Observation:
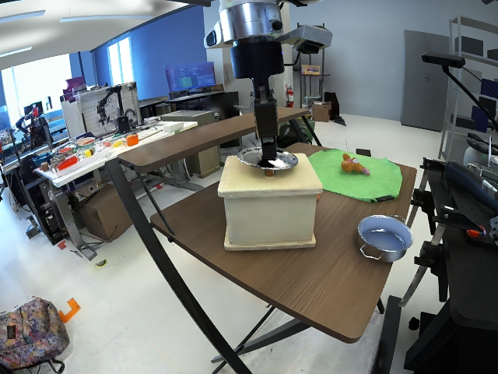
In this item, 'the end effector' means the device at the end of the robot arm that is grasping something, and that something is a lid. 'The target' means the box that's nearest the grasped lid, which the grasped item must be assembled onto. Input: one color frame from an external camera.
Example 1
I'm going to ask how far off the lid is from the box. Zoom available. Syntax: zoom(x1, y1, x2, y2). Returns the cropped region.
zoom(190, 120, 380, 310)
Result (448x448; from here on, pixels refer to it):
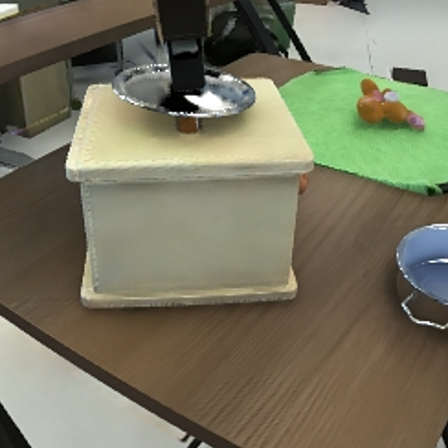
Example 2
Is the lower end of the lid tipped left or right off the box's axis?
left
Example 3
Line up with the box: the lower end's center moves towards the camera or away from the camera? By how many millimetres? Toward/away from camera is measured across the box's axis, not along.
Hard to tell from this view: somewhere between 10.0 mm towards and 4.0 mm away. I'd look again from closer, or from another side.
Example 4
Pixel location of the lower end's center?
(184,91)
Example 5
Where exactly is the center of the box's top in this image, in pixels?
(185,115)
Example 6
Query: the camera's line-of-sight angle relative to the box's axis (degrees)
67°
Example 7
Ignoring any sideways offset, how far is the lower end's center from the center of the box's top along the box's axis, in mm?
17.4 mm
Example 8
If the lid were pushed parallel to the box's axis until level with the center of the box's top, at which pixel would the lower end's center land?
(184,114)
